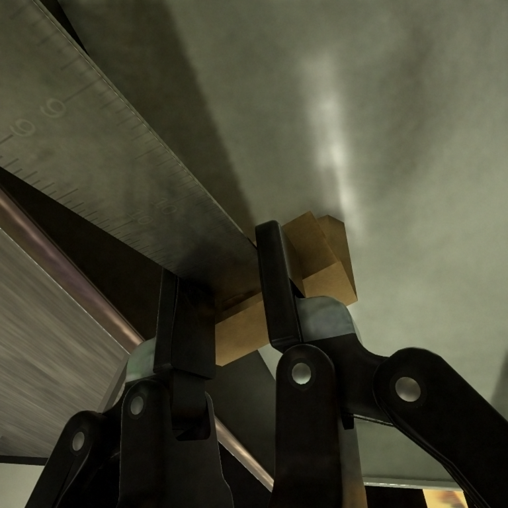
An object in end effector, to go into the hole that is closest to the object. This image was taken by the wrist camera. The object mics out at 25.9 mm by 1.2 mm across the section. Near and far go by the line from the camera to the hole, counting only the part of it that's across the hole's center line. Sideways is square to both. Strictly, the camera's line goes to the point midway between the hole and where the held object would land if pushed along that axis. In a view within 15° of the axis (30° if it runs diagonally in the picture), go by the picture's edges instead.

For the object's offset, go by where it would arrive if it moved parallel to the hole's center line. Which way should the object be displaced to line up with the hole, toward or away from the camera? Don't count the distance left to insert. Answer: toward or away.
away
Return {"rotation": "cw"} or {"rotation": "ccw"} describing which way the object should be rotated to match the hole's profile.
{"rotation": "ccw"}
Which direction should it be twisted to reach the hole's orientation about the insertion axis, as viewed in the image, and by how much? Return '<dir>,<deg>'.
counterclockwise,11
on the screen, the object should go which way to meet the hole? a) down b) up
a
